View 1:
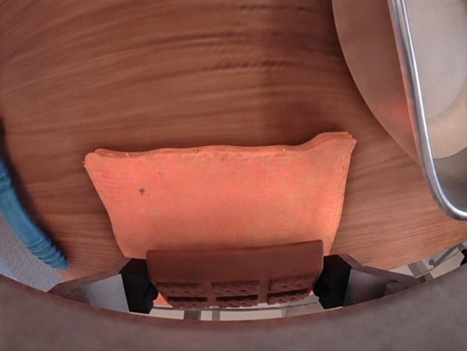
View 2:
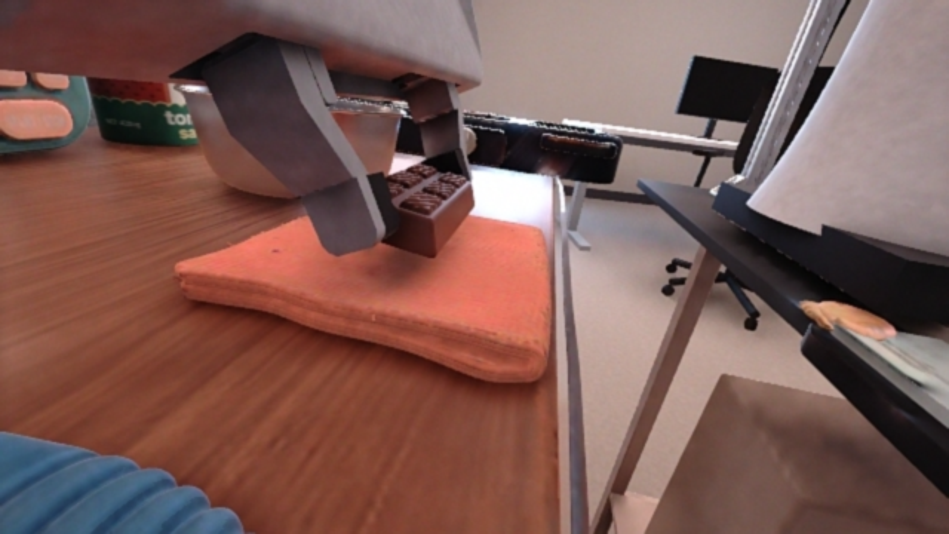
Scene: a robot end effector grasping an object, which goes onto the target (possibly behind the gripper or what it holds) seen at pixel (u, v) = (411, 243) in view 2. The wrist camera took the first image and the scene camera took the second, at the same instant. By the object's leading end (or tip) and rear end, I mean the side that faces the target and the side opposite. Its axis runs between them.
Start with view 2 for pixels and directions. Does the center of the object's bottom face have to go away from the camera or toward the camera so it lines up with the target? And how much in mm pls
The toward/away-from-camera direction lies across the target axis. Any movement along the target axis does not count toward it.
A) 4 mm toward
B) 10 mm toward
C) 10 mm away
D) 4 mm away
A

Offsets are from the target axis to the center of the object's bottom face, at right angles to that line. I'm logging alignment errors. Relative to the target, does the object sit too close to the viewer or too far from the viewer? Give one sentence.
It sits too far from the viewer.

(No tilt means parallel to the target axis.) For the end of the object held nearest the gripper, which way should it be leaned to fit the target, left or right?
left

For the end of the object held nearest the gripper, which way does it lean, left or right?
right

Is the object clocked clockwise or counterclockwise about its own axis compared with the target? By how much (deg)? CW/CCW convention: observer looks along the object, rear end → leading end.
0°

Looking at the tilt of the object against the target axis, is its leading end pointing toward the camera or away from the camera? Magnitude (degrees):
away, 2°

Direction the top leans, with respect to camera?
Toward the camera.
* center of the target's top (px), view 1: (225, 253)
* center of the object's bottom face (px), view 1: (235, 270)
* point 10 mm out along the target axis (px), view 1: (225, 270)
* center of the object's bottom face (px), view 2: (415, 214)
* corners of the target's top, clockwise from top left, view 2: (163, 269), (348, 193), (550, 229), (550, 352)
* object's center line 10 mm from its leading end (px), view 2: (421, 189)
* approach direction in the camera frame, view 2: [-0.12, 0.91, 0.40]
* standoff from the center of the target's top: 10 mm
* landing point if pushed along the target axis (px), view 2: (414, 239)
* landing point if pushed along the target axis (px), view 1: (235, 252)
